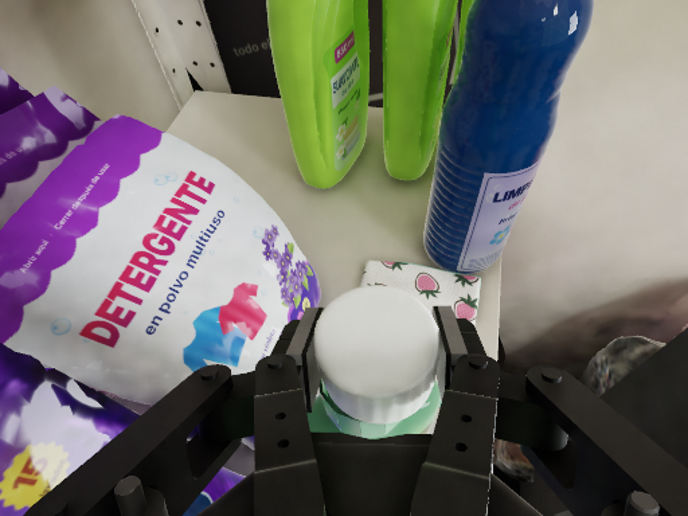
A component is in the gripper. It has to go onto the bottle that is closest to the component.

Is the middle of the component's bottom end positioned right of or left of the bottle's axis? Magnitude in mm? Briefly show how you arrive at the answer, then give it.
Lower end at (378, 369), bottle at (363, 372)
Gap along the axis ≈ 3.2 mm
Pushed straight on, it lands at (378, 372)
Its miss has a component of 15.2 px right
Scale that way ≈ 2.51 px/mm
Offset = 15.2 / 2.51 = 6.1 mm
Answer: 6.1 mm right
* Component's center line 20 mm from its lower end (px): (377, 351)
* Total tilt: 3 deg
